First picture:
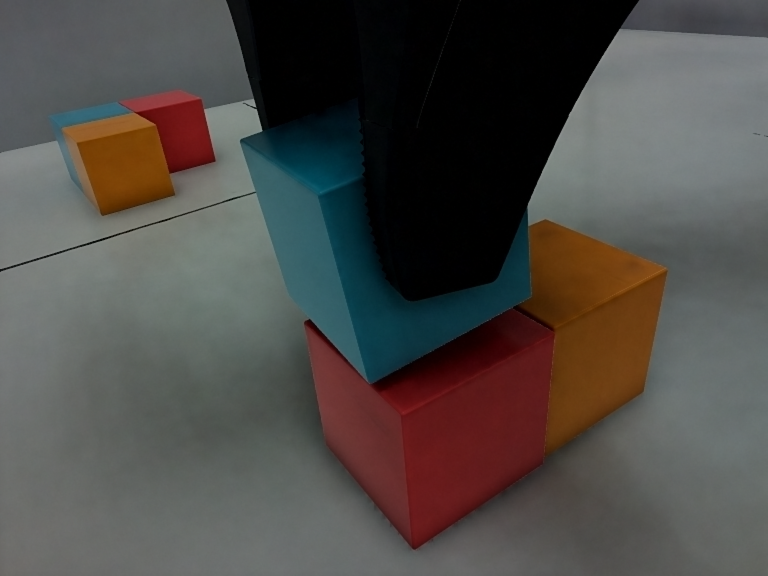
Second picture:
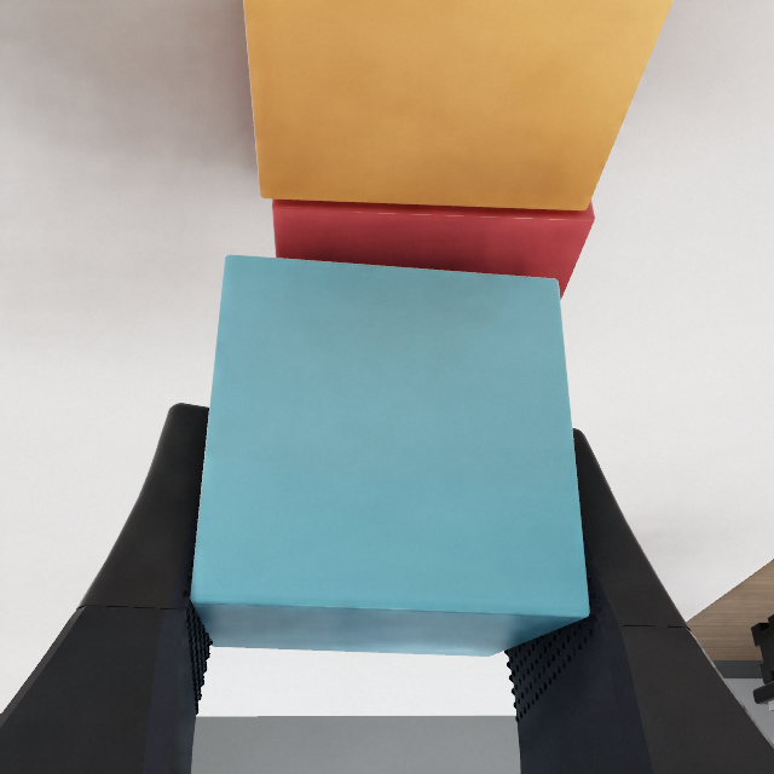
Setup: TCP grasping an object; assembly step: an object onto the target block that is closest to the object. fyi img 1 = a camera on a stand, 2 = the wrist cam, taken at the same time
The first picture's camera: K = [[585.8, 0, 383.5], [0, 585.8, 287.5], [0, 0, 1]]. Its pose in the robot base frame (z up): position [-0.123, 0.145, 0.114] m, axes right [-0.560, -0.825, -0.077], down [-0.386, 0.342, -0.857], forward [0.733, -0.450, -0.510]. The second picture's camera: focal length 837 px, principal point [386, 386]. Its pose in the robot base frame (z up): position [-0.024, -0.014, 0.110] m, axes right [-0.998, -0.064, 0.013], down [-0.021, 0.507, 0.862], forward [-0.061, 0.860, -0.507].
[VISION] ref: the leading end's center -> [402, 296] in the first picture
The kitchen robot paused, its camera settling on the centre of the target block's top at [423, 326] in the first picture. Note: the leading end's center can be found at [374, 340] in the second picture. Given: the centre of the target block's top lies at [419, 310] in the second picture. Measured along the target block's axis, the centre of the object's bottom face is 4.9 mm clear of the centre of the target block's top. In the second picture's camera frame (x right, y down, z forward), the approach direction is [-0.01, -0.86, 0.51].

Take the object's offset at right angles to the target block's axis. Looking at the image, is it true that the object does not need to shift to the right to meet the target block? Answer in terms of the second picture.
No
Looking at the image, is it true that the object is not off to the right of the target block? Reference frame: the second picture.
Yes
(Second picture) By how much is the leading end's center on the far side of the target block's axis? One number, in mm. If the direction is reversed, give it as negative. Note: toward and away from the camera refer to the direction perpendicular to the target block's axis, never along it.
0
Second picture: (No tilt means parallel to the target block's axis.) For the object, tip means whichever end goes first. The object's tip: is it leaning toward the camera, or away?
toward
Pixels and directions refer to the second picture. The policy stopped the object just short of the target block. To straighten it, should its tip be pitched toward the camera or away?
Its tip should be pitched away from the camera.
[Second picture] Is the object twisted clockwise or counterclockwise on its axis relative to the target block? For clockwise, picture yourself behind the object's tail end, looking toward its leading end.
Clockwise
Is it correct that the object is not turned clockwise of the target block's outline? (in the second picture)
No
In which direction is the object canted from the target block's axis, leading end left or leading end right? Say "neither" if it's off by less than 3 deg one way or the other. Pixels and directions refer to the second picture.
neither
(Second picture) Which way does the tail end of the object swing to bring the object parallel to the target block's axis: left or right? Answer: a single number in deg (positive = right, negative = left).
1
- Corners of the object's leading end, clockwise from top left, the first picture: [288, 296], [425, 233], [532, 297], [370, 386]
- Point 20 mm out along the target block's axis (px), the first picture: [419, 245]
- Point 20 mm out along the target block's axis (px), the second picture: [425, 435]
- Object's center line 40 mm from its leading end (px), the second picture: [370, 636]
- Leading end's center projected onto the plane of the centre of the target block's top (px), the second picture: [374, 312]
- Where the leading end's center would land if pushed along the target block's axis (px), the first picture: [403, 315]
